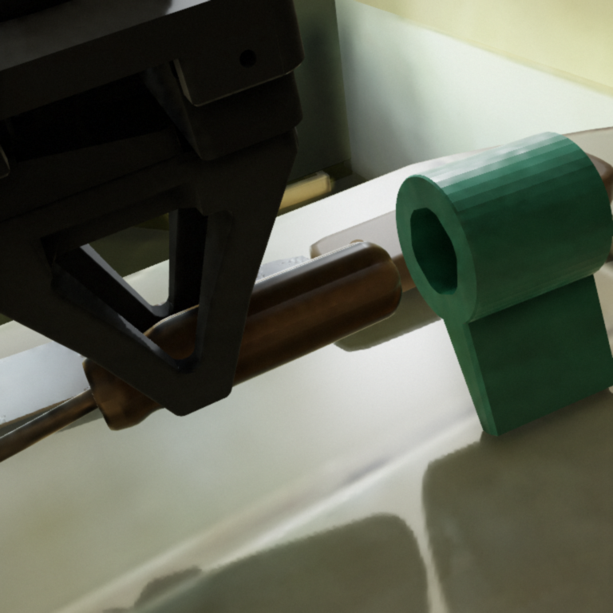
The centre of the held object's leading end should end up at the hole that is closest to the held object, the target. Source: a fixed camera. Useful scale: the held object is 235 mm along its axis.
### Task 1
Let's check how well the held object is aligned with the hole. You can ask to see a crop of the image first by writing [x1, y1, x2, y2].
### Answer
[240, 50, 560, 370]
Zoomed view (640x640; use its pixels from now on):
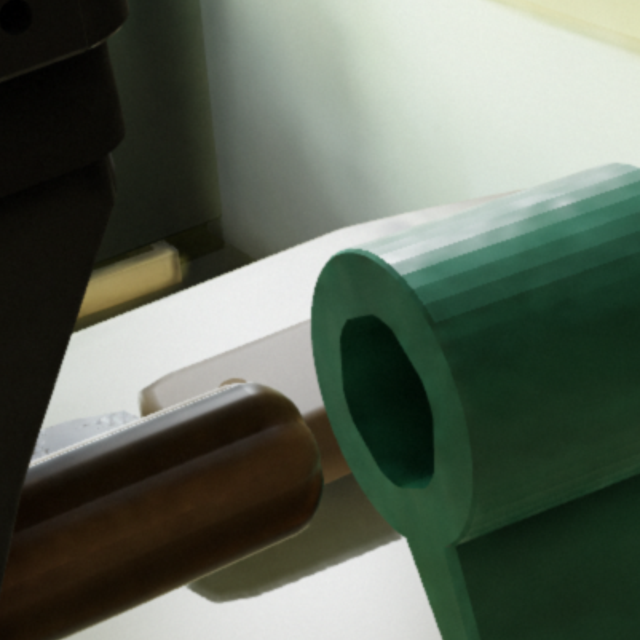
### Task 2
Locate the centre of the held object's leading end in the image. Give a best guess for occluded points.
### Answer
(306, 436)
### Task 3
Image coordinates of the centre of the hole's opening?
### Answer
(385, 403)
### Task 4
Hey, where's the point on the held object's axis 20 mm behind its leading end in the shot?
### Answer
(174, 498)
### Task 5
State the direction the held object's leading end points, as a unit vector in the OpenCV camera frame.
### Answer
[0.89, -0.41, 0.19]
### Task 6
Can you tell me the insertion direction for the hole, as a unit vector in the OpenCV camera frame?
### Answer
[0.91, -0.33, 0.24]
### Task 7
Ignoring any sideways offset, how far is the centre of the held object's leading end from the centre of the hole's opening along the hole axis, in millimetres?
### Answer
10.5 mm
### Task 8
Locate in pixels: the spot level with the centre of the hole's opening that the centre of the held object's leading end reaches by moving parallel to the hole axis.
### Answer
(374, 412)
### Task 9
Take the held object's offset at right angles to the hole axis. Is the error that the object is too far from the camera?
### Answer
Yes
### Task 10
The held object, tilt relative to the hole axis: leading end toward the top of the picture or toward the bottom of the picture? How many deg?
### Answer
5° up
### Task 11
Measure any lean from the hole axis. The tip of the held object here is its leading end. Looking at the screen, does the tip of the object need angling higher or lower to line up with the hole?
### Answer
Lower
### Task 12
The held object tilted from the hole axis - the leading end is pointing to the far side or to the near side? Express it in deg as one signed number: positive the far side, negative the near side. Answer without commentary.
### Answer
-3
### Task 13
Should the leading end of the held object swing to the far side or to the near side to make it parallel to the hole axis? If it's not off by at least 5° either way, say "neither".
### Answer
neither
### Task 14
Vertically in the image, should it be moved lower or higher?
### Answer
Higher
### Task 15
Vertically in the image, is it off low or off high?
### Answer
Low
